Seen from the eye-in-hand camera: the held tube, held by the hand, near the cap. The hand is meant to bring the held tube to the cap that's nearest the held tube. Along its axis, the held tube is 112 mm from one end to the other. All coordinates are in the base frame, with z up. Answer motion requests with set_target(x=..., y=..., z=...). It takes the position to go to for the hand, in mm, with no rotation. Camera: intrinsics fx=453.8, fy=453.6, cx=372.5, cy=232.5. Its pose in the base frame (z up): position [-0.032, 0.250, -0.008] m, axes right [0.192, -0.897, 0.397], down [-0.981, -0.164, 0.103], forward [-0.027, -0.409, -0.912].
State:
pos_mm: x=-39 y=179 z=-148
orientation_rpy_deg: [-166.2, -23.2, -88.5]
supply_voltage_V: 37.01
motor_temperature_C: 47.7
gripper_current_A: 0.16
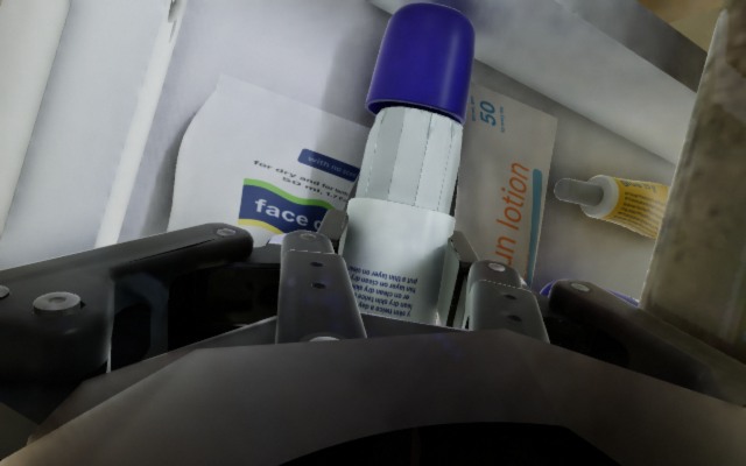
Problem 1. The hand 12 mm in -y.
set_target(x=-39, y=167, z=-148)
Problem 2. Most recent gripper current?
0.16 A
